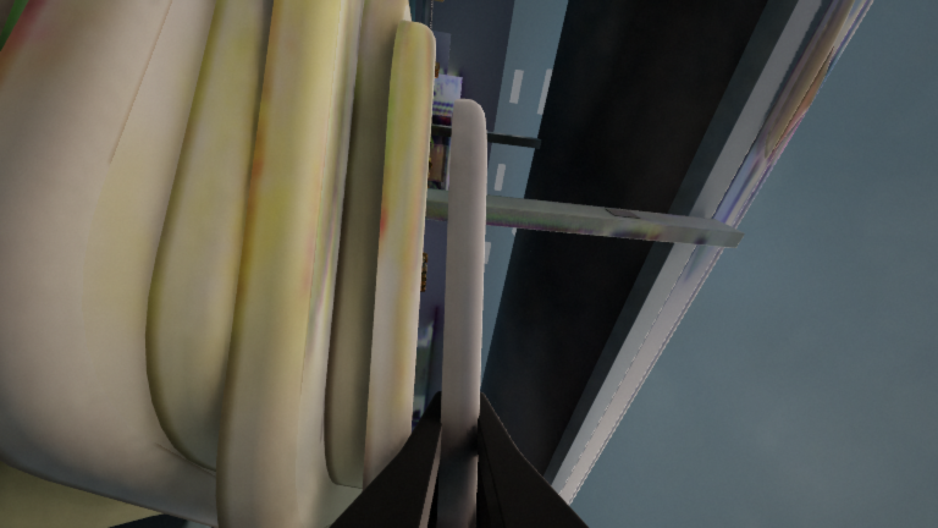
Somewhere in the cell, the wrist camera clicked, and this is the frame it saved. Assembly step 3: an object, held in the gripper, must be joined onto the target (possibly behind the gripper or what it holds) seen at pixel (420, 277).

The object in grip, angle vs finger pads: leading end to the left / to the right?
Left

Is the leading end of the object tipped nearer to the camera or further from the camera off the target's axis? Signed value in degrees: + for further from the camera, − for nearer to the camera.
7

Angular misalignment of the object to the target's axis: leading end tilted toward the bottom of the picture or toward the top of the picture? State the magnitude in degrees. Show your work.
Leading end at [452, 308]
10 mm back along its center line: [468, 309]
If it were straight, that would be at [468, 309]
The difference has a component of 0.3 px toward the top of the picture
At about 1.55 px/mm, that's 0.3 / 1.55 = 0.2 mm
Its rear end leans asin(0.2 / 10) = 1° that way, so its leading end points toward the bottom of the picture
So: 1° down
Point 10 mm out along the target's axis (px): [436, 278]
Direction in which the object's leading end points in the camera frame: [-1.00, -0.03, -0.03]
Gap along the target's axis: 22.3 mm
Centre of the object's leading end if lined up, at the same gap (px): [455, 279]
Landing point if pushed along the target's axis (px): [418, 307]
